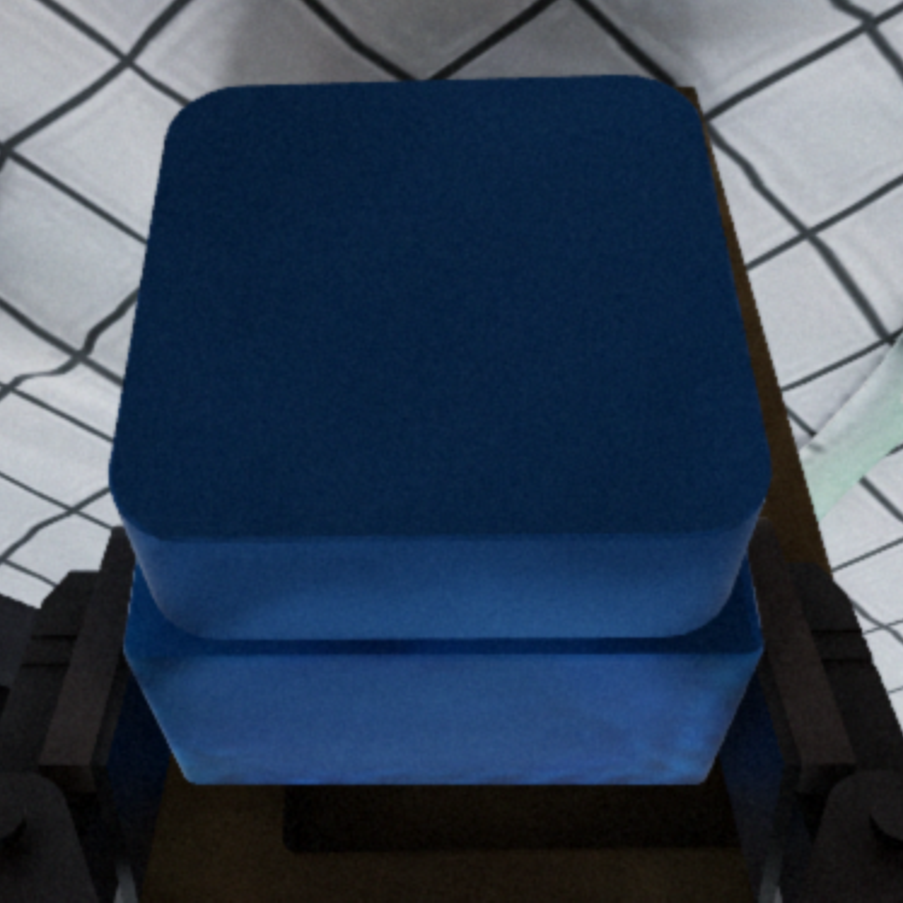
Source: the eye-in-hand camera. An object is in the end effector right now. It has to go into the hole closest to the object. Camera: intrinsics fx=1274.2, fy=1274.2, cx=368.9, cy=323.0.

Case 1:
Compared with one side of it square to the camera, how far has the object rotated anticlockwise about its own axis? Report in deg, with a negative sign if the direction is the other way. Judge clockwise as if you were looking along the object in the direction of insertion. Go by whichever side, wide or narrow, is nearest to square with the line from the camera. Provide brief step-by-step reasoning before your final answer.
Across its leading end, its midline runs from (207, 550) to (675, 546)
Square to the camera, that would run from (206, 552) to (675, 545)
So it's rolled about 0°
So: 0

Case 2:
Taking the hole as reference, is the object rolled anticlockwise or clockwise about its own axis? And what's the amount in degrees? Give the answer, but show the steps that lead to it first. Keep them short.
Across its leading end, its midline runs from (207, 550) to (675, 546)
Matched to the hole, that would run from (206, 556) to (674, 540)
So it's rolled about 2° clockwise
So: Clockwise, 2°

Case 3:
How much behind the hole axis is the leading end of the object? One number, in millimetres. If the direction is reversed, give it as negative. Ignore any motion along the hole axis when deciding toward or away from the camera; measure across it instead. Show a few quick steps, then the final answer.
Leading end at (439, 548), hole at (523, 611)
Gap along the axis ≈ 18.4 mm
Pushed straight in, it lands at (436, 615)
Its miss has a component of 13.5 px toward the viewer
Scale that way ≈ 6.13 px/mm
Offset = 13.5 / 6.13 = 2.2 mm
So: -2.2

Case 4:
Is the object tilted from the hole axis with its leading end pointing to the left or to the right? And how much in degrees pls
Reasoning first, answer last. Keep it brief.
Leading end at (439, 548)
50 mm back along its center line: (433, 318)
If it were straight, that would be at (447, 298)
The difference has a component of 11.7 px to the left
At about 9.5 px/mm, that's 11.7 / 9.5 = 1.2 mm
Its rear end leans asin(1.2 / 50) = 1° that way, so its leading end points to the right
So: Right, 1°

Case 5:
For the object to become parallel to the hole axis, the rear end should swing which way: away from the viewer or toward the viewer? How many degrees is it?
Away, 3°

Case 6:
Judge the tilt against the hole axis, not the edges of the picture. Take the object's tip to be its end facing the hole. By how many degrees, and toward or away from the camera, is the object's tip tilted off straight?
3 degrees, away from the camera.

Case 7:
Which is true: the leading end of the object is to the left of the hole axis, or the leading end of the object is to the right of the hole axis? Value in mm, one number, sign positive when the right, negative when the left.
-12.5

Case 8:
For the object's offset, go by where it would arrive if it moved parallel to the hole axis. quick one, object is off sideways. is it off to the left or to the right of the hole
to the left

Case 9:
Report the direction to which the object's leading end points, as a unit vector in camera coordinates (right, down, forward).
[0.05, 0.62, 0.78]
